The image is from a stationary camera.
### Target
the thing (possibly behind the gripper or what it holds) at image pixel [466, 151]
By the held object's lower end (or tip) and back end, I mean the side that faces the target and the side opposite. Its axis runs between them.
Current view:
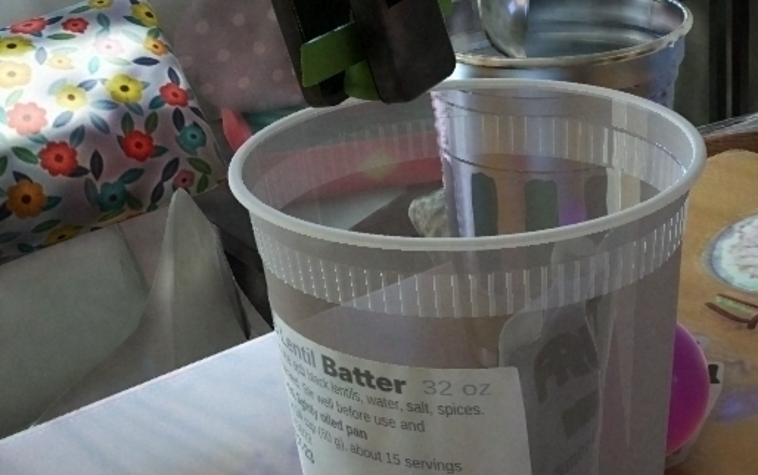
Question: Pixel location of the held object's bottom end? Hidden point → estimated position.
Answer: (384, 89)
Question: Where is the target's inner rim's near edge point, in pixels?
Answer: (476, 237)
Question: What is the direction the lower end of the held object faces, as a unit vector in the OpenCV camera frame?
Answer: [0.04, 0.94, 0.34]
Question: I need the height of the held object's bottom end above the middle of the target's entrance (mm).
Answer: 25.0
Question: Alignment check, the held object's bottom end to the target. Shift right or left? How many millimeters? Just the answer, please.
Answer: 18.3 mm right
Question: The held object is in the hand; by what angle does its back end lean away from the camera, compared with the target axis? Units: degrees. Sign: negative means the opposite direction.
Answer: +1
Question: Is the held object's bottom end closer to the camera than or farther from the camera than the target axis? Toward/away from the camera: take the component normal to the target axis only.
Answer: Closer
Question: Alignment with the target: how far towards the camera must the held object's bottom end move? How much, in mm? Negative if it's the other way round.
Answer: -25.2
